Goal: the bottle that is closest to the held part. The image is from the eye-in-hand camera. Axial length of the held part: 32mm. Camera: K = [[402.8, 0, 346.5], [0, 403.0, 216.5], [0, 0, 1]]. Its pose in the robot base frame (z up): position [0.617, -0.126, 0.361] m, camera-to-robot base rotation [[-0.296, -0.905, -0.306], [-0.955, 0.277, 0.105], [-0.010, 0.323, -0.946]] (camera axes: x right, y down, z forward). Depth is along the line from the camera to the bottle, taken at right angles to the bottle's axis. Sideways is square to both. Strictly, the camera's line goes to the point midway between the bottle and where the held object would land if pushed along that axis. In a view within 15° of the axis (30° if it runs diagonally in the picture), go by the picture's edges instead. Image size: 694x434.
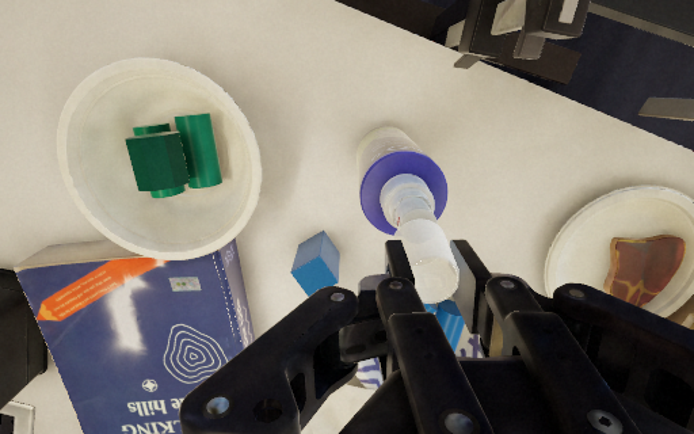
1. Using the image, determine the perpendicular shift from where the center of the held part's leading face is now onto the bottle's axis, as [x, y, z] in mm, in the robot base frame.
[7.2, -2.1, 0.0]
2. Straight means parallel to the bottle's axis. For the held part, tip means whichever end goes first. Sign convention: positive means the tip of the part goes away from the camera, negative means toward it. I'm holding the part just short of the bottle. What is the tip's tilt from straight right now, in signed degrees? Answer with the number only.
-4
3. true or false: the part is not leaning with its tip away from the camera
true
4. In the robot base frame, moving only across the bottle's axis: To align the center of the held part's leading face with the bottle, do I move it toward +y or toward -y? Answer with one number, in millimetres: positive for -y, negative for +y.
2
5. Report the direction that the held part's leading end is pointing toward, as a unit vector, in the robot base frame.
[0.08, -0.01, -1.00]
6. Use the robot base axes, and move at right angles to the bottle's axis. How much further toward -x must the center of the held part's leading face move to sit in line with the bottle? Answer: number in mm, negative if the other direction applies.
-7
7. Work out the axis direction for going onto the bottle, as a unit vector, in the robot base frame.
[0.00, 0.00, -1.00]
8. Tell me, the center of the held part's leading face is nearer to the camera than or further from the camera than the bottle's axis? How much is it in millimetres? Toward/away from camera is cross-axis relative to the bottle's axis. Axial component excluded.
7 mm further
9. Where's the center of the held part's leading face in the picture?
(418, 243)
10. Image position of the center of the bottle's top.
(418, 226)
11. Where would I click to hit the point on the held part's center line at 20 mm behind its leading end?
(426, 265)
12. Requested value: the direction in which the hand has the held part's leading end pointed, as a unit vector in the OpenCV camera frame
[0.00, -0.40, 0.92]
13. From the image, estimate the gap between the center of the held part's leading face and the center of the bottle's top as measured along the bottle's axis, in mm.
2
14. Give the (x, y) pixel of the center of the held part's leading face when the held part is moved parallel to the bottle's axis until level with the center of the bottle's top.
(418, 241)
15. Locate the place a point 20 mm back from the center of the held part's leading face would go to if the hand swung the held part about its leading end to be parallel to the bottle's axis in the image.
(426, 262)
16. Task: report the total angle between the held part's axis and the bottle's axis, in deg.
5
